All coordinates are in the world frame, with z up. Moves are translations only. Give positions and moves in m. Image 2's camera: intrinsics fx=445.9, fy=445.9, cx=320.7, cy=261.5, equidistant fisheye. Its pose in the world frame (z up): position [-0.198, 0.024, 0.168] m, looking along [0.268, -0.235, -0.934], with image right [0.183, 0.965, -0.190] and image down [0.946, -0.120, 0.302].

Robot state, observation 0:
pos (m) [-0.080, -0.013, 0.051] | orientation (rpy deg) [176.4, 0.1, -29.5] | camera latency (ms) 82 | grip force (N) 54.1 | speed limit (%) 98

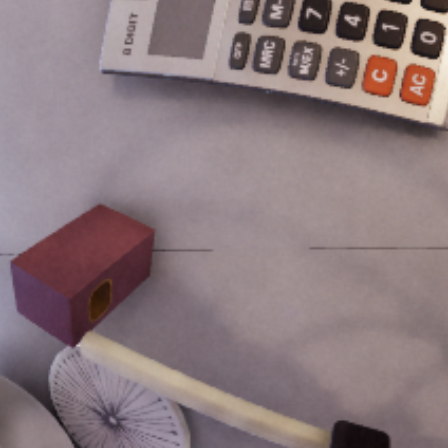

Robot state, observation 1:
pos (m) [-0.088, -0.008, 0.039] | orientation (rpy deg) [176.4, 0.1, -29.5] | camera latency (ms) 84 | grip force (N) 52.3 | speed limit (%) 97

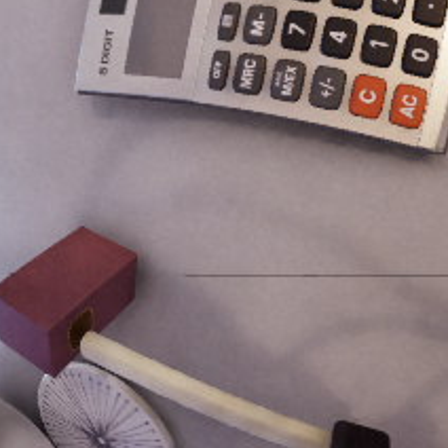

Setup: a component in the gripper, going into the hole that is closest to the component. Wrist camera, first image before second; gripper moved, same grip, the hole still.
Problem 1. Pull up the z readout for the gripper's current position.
0.039 m
